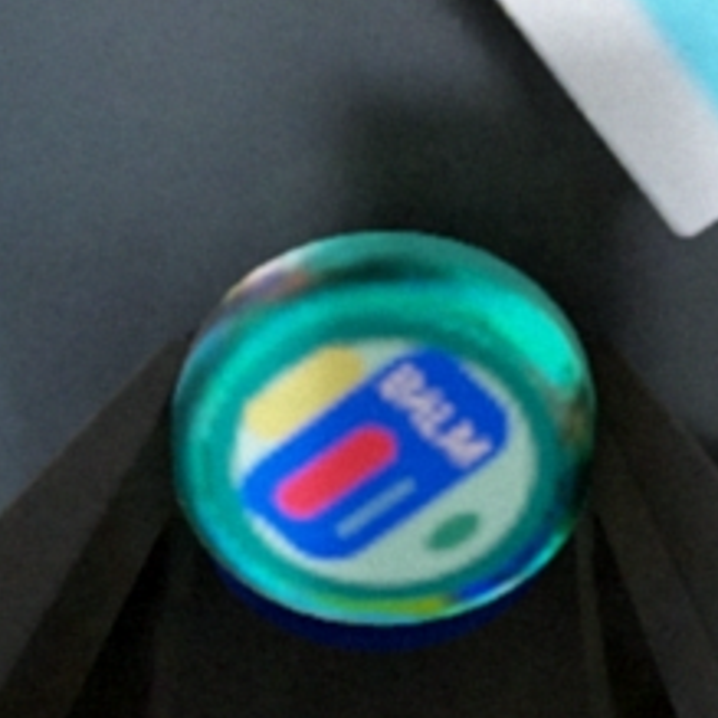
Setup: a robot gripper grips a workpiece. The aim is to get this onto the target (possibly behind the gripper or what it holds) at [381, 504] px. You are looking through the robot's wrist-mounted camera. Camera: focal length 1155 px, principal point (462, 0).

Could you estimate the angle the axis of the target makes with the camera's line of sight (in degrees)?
40

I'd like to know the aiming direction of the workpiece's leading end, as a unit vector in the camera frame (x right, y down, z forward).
[-0.04, -0.33, 0.94]

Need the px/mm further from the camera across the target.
8.9

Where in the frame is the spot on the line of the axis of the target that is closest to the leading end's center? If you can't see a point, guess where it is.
(379, 532)

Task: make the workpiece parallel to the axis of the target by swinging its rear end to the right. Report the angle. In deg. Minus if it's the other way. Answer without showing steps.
-1

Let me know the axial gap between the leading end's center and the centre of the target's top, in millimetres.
3.6

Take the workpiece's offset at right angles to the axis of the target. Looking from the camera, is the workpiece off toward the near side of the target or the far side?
Near side

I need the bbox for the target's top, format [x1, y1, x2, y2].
[195, 343, 564, 651]

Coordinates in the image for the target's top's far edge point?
(373, 652)

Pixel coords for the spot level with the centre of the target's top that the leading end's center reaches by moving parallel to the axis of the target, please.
(388, 389)

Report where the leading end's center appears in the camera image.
(386, 413)

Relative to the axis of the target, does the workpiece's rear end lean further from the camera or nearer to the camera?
Further

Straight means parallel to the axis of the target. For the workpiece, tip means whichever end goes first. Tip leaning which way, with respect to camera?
Toward the camera.

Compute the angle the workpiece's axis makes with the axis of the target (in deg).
2
